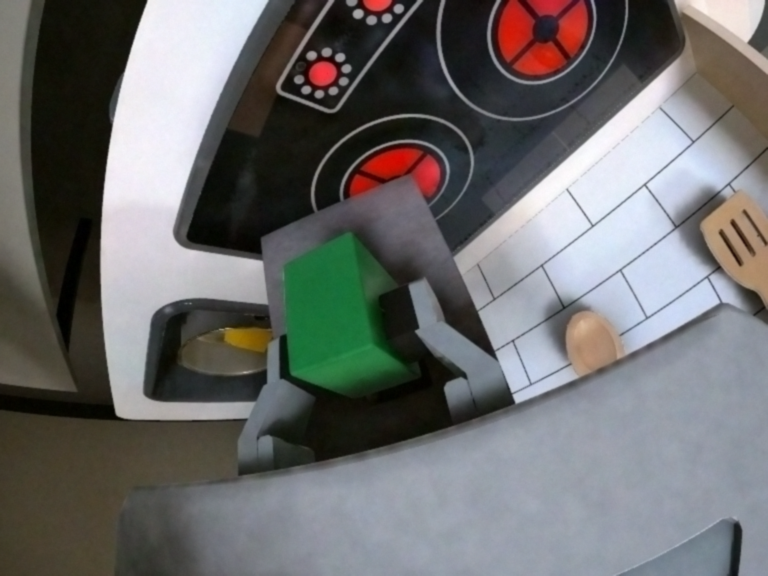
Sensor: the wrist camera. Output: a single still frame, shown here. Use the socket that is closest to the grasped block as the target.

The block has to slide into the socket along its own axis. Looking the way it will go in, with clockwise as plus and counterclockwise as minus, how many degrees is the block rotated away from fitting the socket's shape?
+3.3°

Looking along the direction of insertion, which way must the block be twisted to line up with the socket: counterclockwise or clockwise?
counterclockwise

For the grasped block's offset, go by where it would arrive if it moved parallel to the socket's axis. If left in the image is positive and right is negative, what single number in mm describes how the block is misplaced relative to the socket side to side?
-0.7 mm

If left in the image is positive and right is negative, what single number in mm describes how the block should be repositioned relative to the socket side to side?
+0.7 mm

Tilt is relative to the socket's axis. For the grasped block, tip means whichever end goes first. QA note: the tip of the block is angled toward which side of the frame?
Right

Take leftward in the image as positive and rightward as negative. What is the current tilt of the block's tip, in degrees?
-9.6°

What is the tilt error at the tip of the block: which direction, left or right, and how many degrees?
Right, 9.6°

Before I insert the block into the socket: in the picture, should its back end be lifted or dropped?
Dropped

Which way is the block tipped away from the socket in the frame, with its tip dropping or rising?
dropping
